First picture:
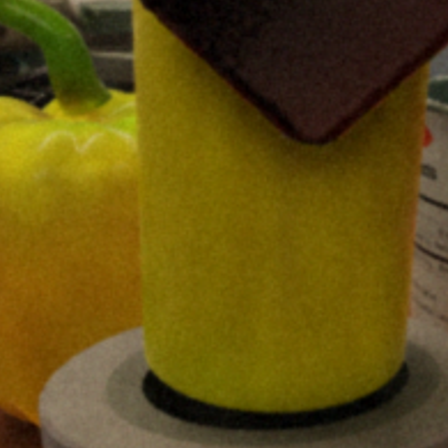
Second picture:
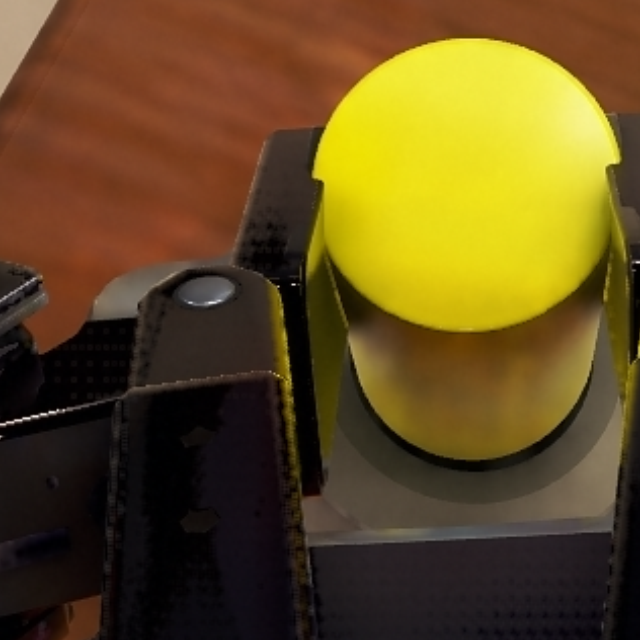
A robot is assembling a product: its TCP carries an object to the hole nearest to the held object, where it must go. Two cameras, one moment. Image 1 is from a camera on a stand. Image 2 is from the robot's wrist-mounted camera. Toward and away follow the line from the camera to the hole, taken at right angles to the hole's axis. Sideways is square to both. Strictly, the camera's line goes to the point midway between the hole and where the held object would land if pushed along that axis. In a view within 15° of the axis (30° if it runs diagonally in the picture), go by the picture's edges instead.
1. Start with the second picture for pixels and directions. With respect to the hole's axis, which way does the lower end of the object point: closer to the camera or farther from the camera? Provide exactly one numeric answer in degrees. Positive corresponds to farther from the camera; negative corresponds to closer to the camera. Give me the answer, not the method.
6

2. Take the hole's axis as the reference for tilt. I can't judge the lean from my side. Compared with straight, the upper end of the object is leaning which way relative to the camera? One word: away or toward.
toward
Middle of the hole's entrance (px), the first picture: x=281, y=374
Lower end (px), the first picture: x=279, y=348
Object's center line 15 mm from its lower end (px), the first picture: x=282, y=235
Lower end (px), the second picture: x=473, y=338
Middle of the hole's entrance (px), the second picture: x=472, y=348
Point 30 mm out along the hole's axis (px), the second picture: x=500, y=257
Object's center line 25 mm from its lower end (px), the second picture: x=470, y=279
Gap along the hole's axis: 3.6 mm
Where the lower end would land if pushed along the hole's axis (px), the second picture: x=470, y=348
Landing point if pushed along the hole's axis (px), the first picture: x=280, y=375
